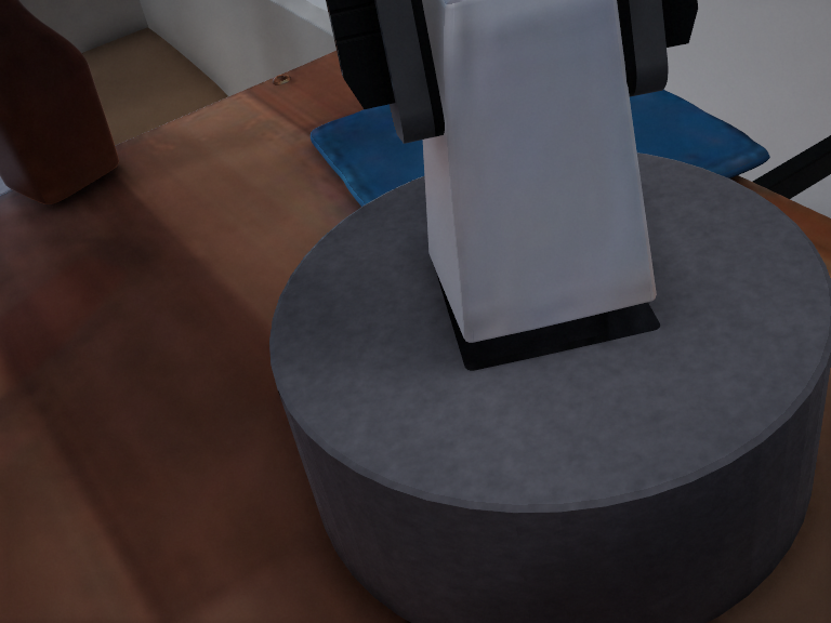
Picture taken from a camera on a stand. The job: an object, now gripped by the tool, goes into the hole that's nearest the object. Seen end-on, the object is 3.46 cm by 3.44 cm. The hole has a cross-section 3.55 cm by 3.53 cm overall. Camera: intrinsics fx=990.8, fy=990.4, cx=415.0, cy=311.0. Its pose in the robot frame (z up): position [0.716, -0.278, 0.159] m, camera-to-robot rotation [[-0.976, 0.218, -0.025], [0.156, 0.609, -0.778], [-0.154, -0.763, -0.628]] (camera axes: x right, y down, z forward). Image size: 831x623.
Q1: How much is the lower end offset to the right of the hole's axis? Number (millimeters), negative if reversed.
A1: -0.4
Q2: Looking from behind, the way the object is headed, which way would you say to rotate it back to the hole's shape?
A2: Clockwise.
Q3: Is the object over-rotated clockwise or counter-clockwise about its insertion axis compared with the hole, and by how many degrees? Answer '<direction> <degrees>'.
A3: counter-clockwise 2
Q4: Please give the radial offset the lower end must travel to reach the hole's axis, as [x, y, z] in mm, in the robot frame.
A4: [-0.5, -0.2, 0.0]
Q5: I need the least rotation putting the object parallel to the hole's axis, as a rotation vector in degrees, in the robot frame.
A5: [-7, 1, 0]
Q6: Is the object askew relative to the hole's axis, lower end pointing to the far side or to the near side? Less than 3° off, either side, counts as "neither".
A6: near side
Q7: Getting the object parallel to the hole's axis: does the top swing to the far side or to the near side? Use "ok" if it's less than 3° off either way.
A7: near side
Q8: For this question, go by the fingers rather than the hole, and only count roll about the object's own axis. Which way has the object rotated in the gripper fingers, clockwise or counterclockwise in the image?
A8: Counterclockwise
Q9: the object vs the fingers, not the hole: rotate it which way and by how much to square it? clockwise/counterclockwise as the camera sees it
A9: clockwise, 2°
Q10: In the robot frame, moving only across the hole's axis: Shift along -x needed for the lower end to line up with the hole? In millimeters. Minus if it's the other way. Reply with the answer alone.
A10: 0.5
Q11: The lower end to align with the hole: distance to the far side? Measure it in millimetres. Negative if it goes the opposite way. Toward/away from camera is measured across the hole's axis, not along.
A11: 0.3
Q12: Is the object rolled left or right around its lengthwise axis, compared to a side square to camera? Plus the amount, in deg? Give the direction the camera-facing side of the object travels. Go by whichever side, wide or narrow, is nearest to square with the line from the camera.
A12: 13° right
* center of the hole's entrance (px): (539, 290)
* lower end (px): (535, 276)
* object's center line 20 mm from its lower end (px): (525, 179)
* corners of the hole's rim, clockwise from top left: (431, 257), (601, 219), (662, 328), (466, 373)
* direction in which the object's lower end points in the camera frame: [0.15, 0.83, 0.53]
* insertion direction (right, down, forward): [0.15, 0.76, 0.63]
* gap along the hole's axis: 3.7 mm
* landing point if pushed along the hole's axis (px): (536, 291)
